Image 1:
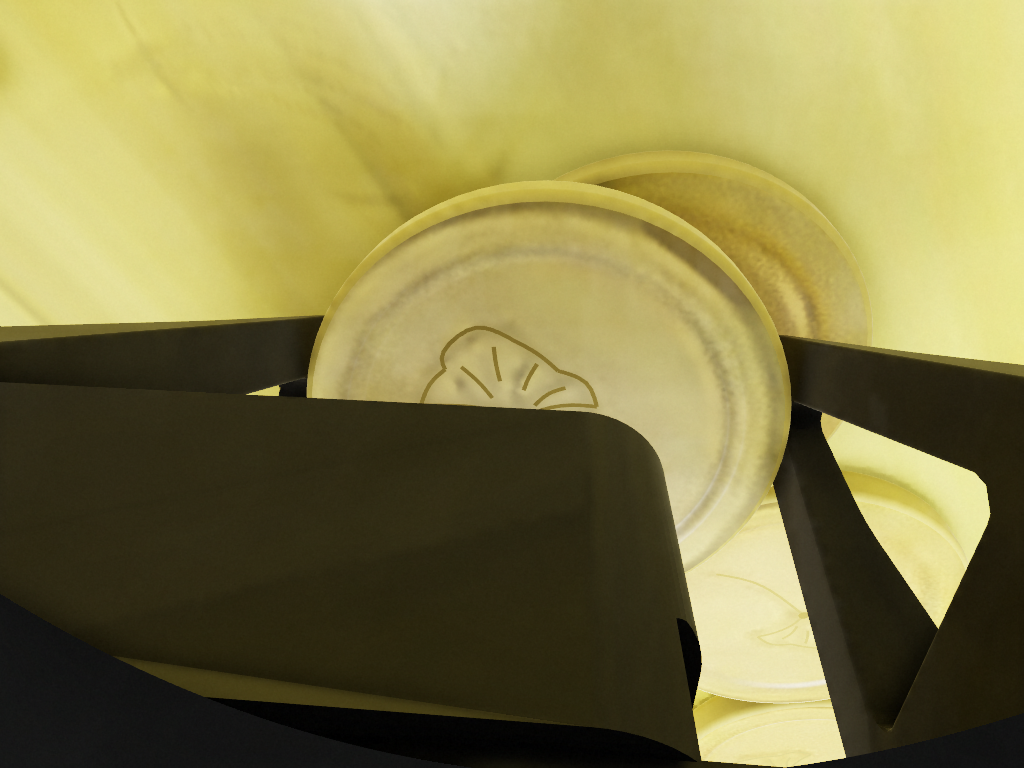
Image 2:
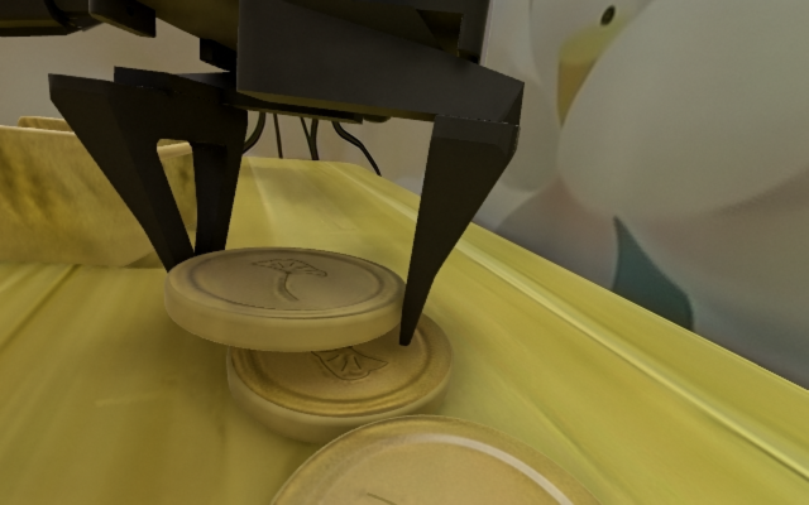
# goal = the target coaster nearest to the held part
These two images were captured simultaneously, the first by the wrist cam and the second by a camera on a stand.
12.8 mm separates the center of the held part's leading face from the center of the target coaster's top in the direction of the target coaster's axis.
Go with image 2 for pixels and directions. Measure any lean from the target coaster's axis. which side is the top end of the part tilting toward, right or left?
right
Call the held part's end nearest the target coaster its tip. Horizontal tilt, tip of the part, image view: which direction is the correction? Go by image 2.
Right
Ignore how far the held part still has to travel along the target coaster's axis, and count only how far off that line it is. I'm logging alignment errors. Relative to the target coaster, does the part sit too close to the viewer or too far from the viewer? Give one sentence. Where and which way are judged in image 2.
It sits too far from the viewer.
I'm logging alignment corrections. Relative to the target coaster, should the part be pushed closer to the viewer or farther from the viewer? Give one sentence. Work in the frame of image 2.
It should be pushed closer to the viewer.
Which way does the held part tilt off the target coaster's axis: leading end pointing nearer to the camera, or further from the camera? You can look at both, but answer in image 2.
Nearer
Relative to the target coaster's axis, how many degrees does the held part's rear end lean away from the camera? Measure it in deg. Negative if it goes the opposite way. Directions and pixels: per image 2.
6
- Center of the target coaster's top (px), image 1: (651, 374)
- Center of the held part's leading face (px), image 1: (543, 409)
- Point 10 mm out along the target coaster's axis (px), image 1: (656, 405)
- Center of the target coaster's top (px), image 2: (346, 338)
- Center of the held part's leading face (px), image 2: (295, 298)
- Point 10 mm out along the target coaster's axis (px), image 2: (348, 314)
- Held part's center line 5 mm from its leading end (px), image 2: (296, 285)
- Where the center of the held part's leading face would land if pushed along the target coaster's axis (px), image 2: (295, 329)
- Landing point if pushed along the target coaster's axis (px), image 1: (547, 369)
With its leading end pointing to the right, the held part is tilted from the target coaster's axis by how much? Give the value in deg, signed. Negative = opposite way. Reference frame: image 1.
-1
